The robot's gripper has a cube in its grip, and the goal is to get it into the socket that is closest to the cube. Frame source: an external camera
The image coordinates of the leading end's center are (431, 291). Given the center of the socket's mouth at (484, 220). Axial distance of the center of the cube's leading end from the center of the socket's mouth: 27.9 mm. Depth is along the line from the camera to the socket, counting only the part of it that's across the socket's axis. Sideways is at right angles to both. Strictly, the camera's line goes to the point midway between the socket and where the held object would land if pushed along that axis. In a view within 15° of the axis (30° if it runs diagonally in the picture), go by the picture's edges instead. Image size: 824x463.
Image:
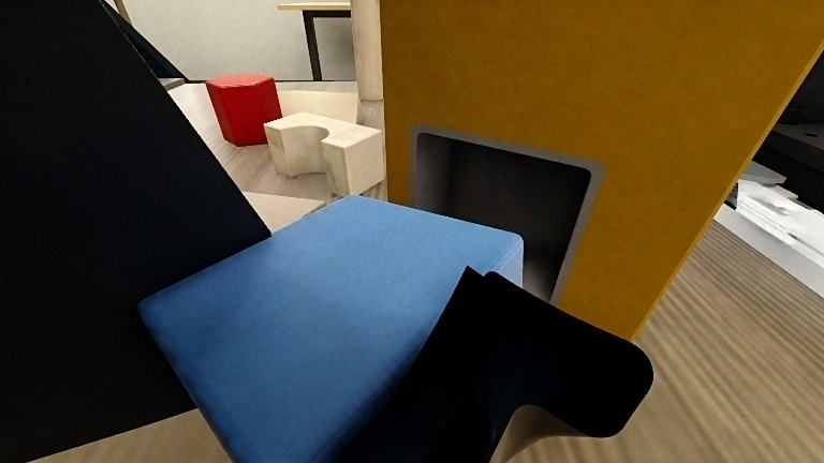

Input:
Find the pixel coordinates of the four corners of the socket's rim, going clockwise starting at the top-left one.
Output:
(416, 130), (597, 170), (548, 305), (414, 251)
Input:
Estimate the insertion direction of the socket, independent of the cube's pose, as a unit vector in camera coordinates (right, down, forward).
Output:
[0.53, -0.50, 0.69]
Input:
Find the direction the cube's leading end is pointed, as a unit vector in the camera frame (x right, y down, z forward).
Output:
[0.65, -0.44, 0.62]
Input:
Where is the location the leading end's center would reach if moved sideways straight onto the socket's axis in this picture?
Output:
(418, 301)
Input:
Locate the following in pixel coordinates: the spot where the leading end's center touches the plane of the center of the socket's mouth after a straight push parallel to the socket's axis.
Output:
(496, 209)
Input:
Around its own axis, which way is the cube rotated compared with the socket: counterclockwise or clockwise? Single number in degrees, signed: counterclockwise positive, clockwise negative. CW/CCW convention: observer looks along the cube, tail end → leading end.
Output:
11
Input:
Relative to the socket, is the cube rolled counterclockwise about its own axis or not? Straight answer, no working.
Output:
yes
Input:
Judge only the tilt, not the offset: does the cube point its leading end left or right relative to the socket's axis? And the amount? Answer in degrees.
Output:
right, 8°
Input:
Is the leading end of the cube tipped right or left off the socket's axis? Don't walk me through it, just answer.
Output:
right
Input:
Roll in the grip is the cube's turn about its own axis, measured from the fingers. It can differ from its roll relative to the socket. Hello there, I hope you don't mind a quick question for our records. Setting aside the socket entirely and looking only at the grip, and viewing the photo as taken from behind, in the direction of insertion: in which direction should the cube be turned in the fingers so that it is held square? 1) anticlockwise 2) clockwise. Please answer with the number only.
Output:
2
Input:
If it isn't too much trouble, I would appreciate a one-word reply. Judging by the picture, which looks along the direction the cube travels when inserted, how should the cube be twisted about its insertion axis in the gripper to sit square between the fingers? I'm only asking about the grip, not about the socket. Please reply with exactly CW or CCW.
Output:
CW
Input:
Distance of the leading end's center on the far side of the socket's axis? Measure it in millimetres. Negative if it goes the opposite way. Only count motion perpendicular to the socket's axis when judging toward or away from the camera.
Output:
-4
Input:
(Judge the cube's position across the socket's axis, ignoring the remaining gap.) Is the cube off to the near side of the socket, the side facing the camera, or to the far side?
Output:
near
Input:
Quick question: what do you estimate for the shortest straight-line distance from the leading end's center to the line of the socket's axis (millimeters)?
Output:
4 mm
